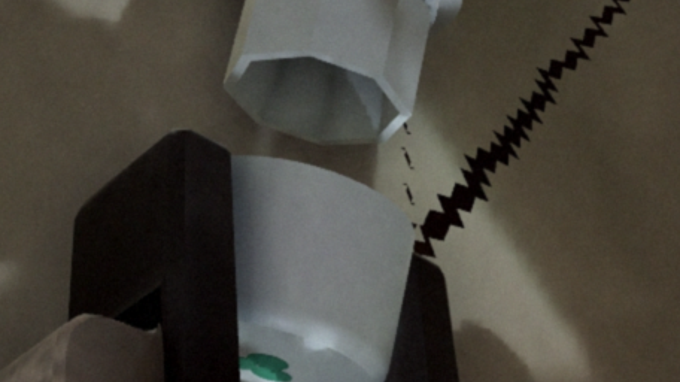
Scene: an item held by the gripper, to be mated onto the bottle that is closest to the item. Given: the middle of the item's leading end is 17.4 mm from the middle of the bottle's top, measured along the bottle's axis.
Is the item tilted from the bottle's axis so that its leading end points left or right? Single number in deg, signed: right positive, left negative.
0

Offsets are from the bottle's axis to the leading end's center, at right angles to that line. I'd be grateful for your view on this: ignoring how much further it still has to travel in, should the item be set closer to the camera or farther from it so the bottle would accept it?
farther

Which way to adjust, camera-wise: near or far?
Far.

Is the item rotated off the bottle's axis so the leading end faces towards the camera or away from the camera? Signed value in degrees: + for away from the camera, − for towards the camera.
0

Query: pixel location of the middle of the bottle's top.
(315, 101)

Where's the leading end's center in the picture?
(293, 216)

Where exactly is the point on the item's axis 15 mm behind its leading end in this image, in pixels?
(265, 330)

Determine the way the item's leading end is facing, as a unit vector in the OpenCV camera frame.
[0.21, -0.90, 0.38]

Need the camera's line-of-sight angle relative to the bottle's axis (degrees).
62°

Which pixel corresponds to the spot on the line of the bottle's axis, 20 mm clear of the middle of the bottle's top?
(281, 242)

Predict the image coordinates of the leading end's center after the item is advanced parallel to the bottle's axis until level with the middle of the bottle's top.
(321, 93)

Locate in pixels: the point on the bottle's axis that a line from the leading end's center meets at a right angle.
(286, 222)
